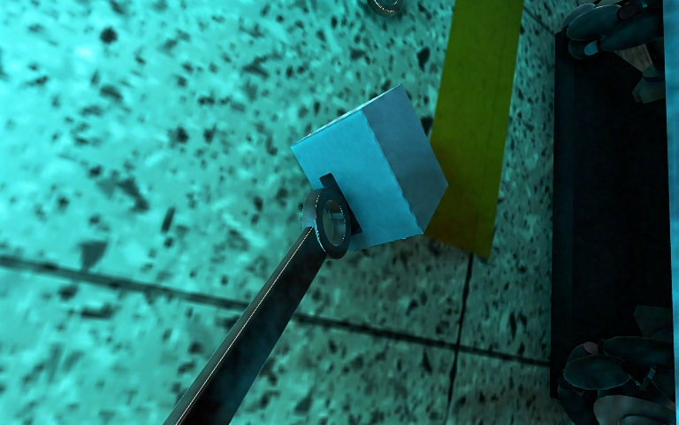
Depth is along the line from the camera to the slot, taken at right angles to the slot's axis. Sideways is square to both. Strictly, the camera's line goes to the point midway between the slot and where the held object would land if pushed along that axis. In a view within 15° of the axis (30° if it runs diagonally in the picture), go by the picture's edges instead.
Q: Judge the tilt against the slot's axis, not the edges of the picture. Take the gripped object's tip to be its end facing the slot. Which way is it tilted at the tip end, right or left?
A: left

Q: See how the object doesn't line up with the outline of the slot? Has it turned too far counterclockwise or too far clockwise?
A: clockwise

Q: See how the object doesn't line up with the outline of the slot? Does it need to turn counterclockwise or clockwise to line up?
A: counterclockwise
